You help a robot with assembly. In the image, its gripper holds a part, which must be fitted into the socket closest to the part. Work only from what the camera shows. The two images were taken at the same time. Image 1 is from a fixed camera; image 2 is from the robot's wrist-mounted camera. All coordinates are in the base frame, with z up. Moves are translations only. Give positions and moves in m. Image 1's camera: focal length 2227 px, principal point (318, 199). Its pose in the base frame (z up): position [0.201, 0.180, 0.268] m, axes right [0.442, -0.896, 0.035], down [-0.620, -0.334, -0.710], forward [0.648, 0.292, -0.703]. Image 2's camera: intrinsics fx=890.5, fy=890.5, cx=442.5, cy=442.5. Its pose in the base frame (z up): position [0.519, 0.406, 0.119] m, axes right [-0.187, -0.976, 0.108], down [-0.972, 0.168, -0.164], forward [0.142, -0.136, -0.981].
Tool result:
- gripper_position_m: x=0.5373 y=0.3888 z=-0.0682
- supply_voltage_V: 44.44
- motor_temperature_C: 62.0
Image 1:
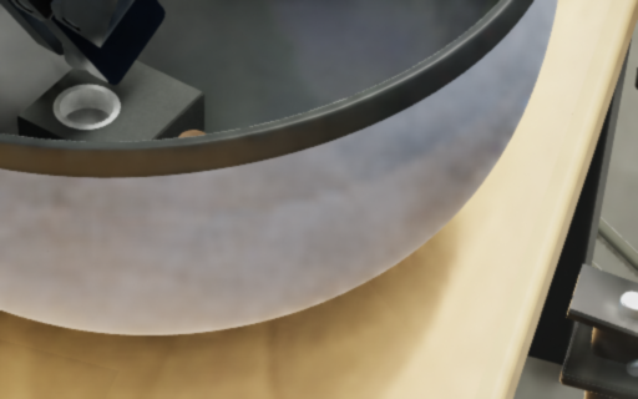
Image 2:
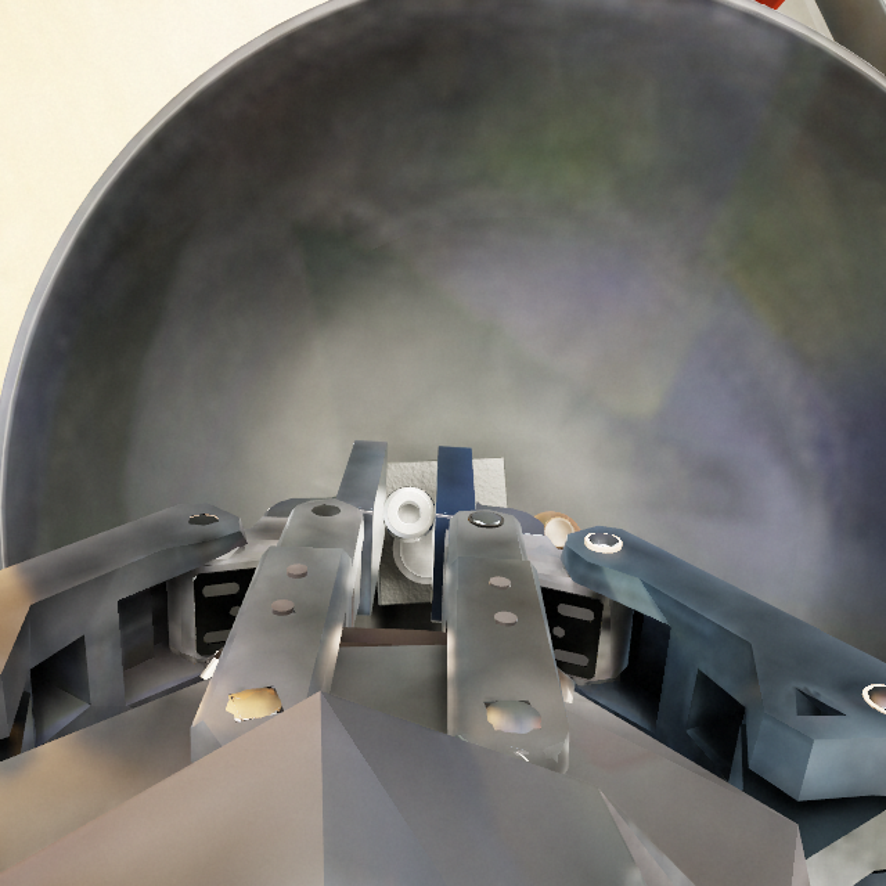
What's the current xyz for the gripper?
x=0.5373 y=0.3888 z=-0.0682

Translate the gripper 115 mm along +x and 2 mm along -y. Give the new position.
x=0.6523 y=0.3868 z=-0.0682

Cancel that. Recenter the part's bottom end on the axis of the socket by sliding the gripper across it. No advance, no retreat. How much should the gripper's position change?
x=-0.0073 y=-0.0035 z=0.0000
